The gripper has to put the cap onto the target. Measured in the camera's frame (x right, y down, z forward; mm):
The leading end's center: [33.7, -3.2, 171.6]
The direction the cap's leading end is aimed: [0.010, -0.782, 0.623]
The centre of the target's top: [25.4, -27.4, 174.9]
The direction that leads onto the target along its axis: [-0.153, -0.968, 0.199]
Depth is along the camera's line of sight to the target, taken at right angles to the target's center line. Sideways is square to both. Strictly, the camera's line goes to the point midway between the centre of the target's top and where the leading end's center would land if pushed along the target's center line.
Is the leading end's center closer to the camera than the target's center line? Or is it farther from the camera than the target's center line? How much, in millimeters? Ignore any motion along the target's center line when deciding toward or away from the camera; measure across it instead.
2.6 mm farther
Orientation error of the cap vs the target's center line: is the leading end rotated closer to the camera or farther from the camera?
Farther
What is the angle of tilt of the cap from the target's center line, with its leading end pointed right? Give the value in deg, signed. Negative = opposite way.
3
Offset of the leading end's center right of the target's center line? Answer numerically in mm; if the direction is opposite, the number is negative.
3.9
